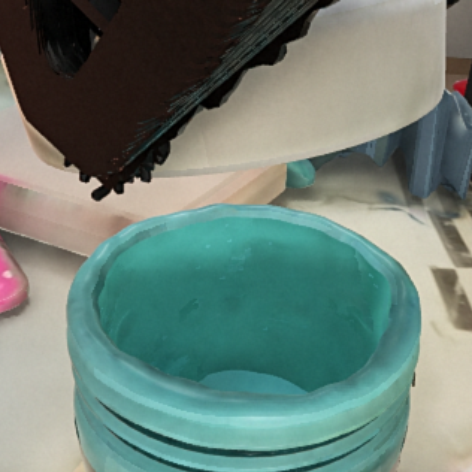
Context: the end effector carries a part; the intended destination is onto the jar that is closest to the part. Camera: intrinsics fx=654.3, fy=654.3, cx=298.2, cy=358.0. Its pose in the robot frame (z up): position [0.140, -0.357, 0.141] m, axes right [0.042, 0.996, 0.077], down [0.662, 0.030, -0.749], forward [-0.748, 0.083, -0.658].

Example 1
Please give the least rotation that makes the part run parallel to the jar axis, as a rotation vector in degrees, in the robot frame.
[-11, 7, 0]

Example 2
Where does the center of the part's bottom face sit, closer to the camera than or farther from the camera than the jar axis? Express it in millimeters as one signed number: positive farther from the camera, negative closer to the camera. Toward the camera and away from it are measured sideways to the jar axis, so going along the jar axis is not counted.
9.7

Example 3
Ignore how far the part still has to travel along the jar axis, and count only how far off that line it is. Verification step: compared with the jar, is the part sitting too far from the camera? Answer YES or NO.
YES

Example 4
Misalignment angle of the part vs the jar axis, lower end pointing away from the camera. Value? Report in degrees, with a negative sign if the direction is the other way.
-8

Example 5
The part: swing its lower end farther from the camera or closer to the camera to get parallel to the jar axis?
farther

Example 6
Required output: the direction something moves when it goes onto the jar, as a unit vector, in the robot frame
[0.00, 0.00, -1.00]

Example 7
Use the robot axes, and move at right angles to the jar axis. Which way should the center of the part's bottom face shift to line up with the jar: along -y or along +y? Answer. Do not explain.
+y

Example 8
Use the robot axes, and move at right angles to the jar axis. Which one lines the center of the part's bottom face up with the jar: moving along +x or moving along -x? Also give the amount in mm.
+x, 9.7 mm

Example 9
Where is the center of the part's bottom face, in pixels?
x=238, y=107

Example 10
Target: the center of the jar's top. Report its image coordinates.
x=250, y=285

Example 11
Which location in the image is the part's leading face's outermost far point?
x=245, y=68

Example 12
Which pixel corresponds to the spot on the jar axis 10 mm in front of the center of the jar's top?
x=252, y=239

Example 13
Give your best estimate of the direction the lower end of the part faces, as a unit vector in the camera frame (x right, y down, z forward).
[0.11, 0.82, 0.56]

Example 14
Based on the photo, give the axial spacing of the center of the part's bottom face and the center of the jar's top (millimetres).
30.1 mm

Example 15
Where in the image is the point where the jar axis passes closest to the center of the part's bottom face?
x=255, y=131

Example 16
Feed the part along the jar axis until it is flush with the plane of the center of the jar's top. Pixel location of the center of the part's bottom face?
x=236, y=256

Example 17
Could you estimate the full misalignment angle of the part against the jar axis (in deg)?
13°
